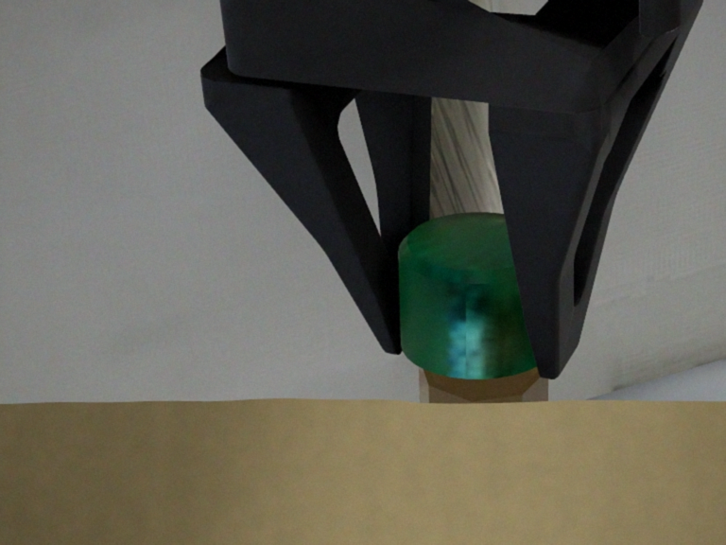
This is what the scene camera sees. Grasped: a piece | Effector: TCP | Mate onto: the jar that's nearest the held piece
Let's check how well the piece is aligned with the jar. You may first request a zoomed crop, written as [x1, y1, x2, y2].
[380, 200, 660, 480]
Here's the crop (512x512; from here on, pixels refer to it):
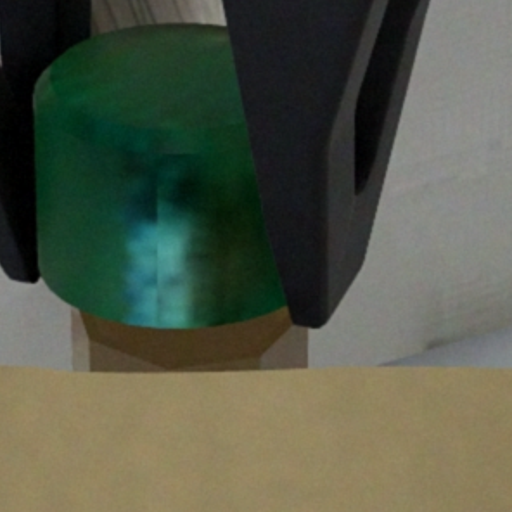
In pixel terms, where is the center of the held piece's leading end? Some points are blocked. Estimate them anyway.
[180, 260]
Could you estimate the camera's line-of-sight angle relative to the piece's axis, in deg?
62°
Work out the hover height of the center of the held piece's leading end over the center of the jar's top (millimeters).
5.1 mm
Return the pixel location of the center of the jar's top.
[188, 296]
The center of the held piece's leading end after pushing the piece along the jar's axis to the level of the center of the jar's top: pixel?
[180, 297]
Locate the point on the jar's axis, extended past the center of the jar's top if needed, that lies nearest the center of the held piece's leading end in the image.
[188, 260]
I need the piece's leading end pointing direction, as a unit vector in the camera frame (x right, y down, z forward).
[0.05, 0.90, 0.43]
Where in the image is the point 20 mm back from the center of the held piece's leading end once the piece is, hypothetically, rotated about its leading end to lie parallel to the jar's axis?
[178, 112]
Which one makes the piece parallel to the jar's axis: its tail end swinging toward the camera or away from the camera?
Toward
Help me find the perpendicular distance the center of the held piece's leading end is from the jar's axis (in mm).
0.9 mm
